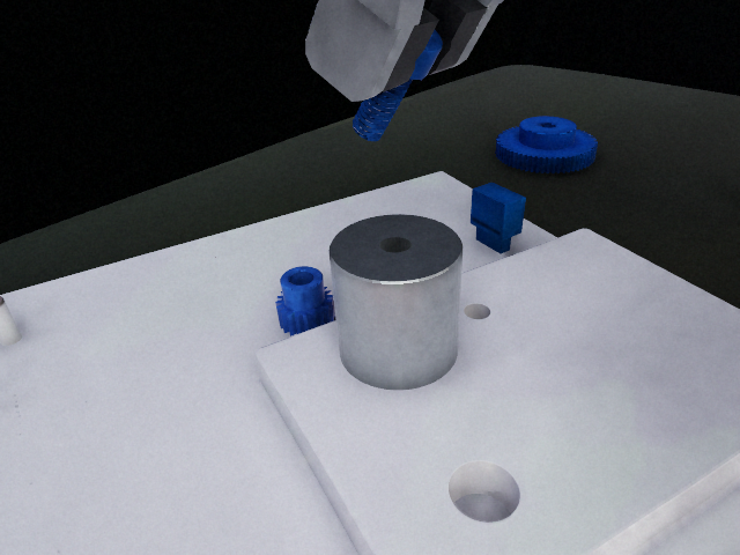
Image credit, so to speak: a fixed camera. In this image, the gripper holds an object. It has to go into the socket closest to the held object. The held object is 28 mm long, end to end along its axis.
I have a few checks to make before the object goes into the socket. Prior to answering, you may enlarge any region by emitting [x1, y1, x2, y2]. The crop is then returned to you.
[230, 60, 520, 350]
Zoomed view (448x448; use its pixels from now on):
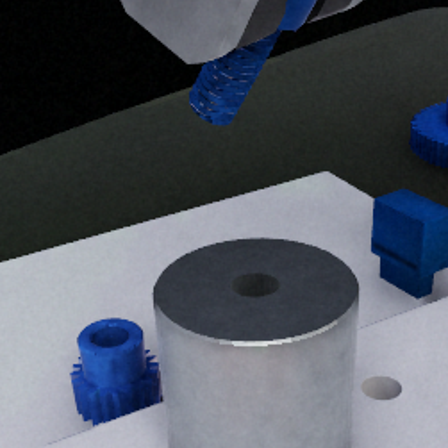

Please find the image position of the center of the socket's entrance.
[255, 284]

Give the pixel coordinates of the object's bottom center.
[210, 108]

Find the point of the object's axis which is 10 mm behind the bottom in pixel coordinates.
[235, 58]

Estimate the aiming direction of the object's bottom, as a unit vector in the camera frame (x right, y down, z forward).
[-0.38, 0.55, 0.74]

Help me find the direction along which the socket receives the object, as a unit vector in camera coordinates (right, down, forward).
[0.05, 0.83, 0.56]

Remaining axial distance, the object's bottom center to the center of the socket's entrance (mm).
36.1 mm

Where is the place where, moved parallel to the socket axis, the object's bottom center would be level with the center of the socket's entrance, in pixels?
[220, 301]

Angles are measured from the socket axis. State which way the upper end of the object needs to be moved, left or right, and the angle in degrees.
Left, 24.9 degrees

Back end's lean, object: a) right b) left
a

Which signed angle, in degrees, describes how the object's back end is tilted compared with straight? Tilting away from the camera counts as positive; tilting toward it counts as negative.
-19.9°

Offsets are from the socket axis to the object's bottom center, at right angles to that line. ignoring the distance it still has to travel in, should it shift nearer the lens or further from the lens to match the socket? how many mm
further from the lens, 5.3 mm
